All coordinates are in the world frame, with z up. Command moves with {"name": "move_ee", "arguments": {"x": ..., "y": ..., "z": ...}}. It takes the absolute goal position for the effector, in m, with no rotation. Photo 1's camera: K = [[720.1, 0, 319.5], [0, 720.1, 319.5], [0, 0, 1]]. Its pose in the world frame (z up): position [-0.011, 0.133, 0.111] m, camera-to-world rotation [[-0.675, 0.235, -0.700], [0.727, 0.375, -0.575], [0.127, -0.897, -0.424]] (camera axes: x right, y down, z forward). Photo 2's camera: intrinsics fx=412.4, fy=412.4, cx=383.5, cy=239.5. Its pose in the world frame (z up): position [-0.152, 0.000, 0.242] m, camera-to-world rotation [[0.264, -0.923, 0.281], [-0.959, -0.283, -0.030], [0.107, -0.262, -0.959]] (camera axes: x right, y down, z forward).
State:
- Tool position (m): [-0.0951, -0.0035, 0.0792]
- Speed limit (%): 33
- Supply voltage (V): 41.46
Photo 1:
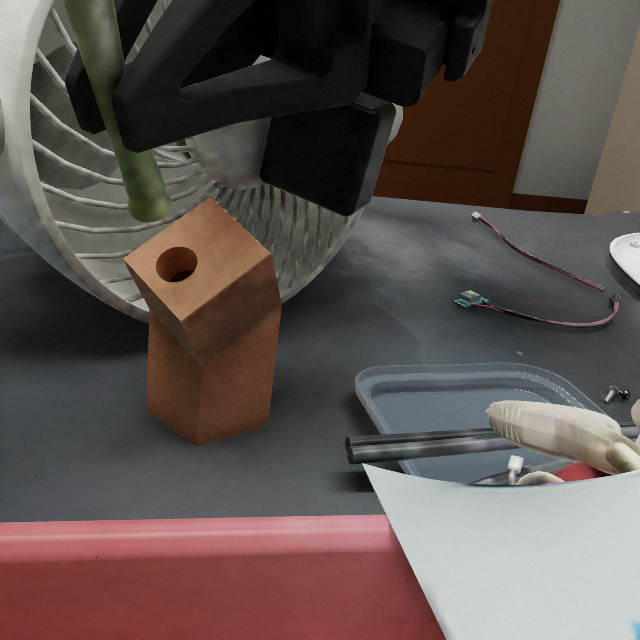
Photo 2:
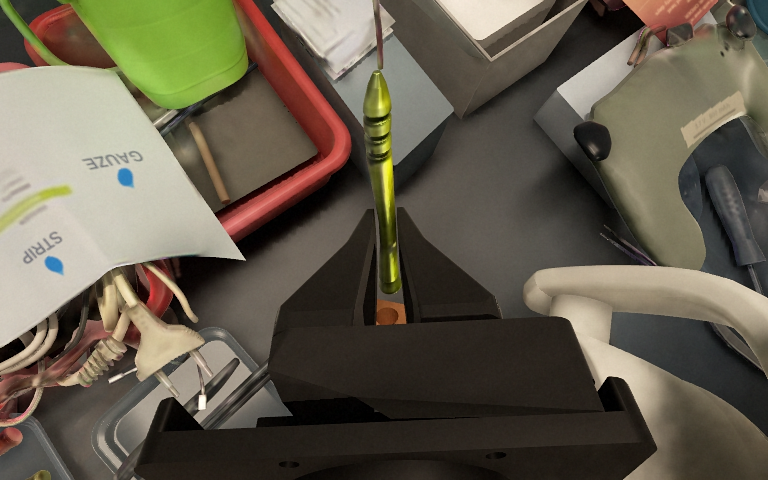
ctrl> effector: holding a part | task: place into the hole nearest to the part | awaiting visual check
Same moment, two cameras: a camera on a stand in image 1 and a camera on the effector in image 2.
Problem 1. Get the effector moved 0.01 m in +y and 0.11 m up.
{"name": "move_ee", "arguments": {"x": -0.0951, "y": 0.0065, "z": 0.1892}}
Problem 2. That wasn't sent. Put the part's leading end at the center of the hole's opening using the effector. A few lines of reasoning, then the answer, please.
Now at [-0.0951, -0.0035, 0.0792]
Move by [-0.0114, -0.0036, -0.0184]
x: -0.0951 - 0.0114 = -0.1065
y: -0.0035 - 0.0036 = -0.0071
z: 0.0792 - 0.0184 = 0.0608
Answer: {"name": "move_ee", "arguments": {"x": -0.1065, "y": -0.0071, "z": 0.0608}}
